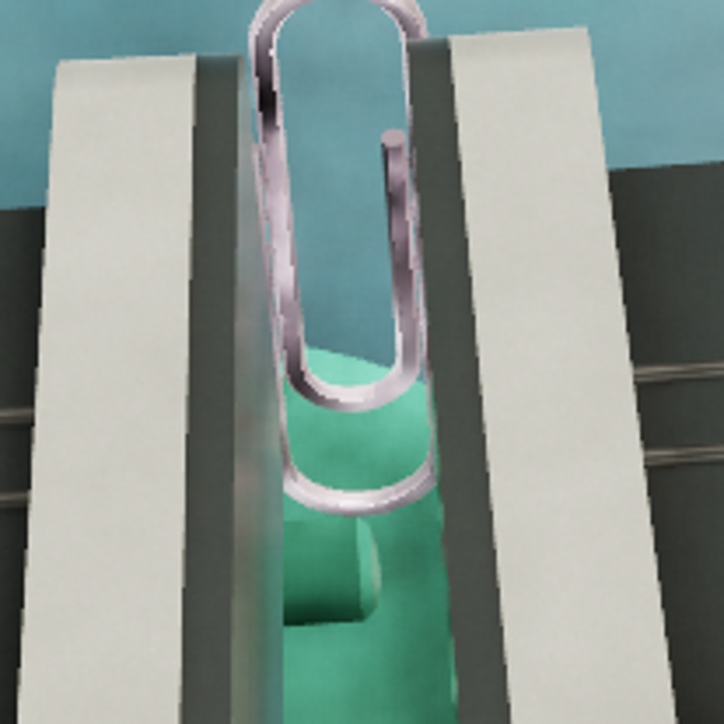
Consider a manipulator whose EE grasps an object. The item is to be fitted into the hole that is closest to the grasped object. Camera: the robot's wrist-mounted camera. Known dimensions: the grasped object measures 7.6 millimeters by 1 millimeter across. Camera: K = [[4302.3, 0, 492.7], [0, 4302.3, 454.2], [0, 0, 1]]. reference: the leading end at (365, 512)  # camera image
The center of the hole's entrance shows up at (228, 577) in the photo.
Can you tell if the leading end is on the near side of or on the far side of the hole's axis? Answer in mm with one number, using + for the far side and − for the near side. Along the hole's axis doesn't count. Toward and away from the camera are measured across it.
+1.7
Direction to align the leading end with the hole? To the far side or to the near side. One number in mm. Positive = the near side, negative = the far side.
+1.7
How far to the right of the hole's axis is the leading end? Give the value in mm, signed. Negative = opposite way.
+5.8
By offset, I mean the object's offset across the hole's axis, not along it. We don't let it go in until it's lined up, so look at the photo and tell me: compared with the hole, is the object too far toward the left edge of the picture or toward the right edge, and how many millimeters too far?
Toward the right edge, 5.8 mm
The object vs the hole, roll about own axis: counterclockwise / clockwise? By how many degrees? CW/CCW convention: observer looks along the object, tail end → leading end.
Clockwise, 1°
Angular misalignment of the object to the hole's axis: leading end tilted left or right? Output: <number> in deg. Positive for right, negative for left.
+1
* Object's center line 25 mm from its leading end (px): (325, 55)
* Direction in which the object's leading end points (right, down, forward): [0.04, 0.68, 0.73]
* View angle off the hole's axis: 42°
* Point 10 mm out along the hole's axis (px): (212, 408)
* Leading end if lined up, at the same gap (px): (226, 554)
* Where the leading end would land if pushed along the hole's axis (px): (366, 534)
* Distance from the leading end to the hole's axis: 6.0 mm
